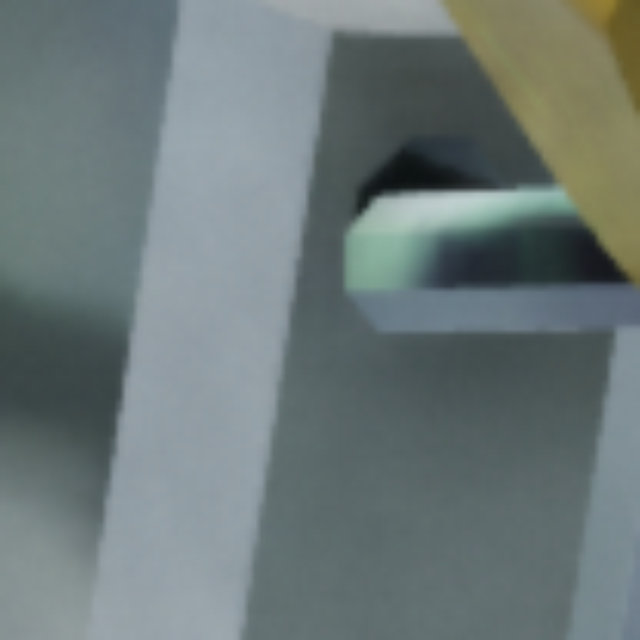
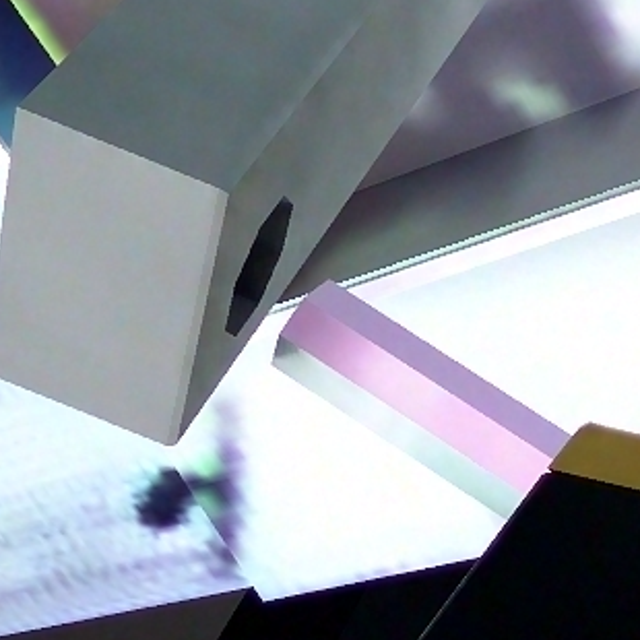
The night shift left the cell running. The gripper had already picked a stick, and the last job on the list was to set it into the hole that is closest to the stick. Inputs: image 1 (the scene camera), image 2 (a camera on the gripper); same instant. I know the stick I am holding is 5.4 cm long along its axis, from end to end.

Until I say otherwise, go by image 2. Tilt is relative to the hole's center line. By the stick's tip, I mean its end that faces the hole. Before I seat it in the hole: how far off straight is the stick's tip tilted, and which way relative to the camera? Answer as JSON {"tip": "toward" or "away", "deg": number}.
{"tip": "away", "deg": 10.6}
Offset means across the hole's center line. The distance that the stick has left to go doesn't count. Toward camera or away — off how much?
3.8 mm away from the camera.
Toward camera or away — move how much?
3.8 mm toward the camera.
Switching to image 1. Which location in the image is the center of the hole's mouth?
[429, 228]
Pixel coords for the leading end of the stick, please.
[401, 263]
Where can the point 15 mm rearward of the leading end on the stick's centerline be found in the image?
[565, 259]
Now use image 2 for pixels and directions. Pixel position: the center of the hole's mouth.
[259, 266]
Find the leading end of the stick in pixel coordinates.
[306, 325]
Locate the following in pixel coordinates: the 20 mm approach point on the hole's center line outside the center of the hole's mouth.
[523, 373]
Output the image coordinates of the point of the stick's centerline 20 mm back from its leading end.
[533, 473]
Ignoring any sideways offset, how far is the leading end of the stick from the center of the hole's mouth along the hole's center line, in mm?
4.0 mm
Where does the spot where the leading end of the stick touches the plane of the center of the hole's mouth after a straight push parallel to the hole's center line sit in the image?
[255, 305]
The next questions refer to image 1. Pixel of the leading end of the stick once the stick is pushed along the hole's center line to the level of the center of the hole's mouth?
[359, 246]
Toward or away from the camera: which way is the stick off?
Toward the camera
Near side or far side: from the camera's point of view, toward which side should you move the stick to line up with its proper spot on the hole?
Far side
